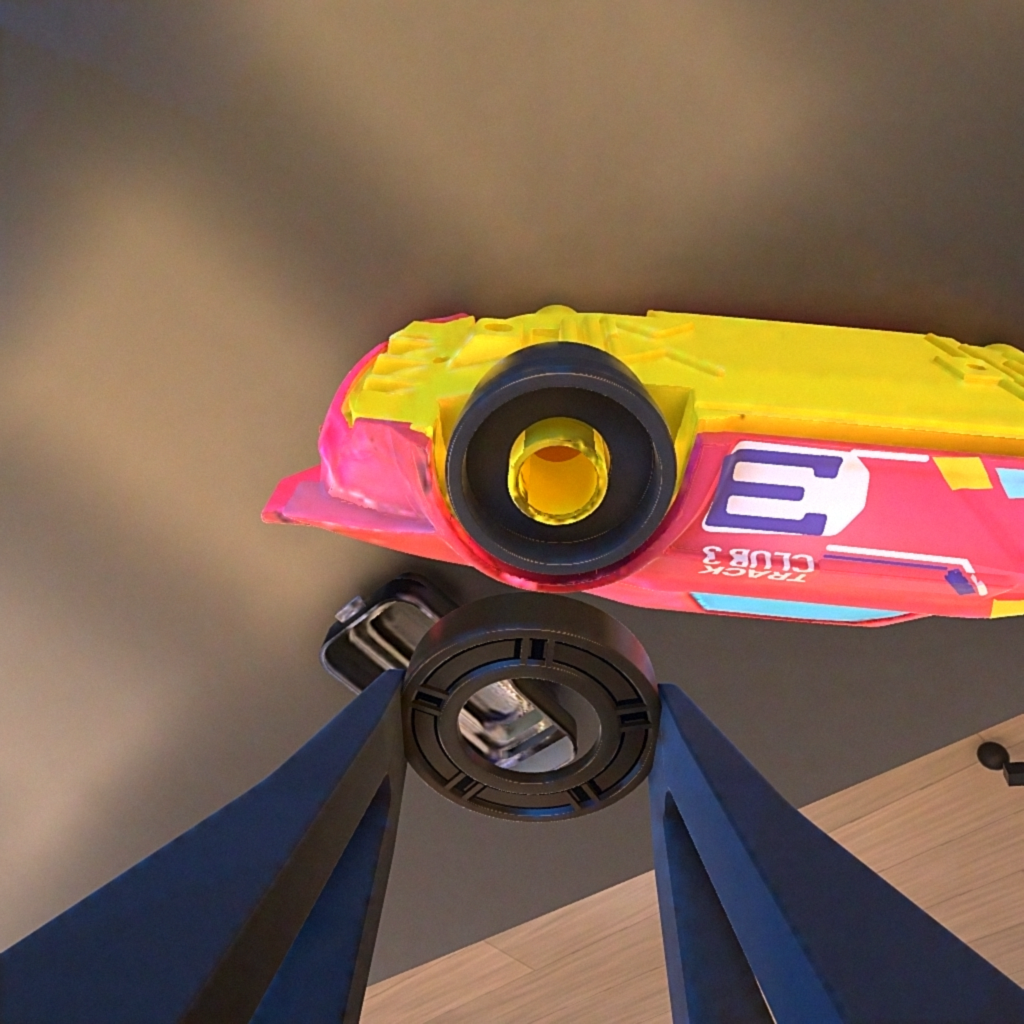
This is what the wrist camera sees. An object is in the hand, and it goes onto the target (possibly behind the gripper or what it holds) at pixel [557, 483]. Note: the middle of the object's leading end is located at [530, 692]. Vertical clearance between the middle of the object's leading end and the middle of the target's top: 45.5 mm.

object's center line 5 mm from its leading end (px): [529, 716]
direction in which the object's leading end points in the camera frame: [0.05, -0.49, 0.87]
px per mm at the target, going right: 5.0
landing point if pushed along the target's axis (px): [536, 536]

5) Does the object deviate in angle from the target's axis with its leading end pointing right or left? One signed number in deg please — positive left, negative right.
-0.1

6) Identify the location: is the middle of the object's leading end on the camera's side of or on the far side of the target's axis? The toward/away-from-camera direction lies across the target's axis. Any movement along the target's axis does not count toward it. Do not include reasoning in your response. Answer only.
far side
